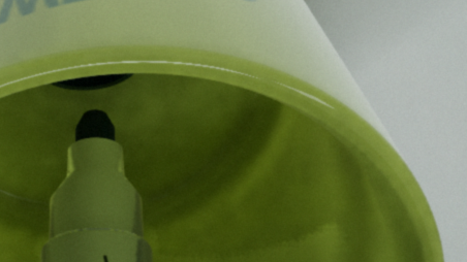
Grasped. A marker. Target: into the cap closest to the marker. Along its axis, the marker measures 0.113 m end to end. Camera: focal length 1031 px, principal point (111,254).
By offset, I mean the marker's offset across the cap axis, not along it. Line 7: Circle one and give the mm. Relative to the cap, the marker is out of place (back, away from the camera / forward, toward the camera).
Forward, toward the camera, 3 mm
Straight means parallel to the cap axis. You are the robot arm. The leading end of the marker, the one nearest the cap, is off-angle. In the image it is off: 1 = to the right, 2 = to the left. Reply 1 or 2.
1
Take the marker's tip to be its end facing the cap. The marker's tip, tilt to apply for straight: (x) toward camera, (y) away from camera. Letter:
x
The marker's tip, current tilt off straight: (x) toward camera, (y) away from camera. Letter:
y
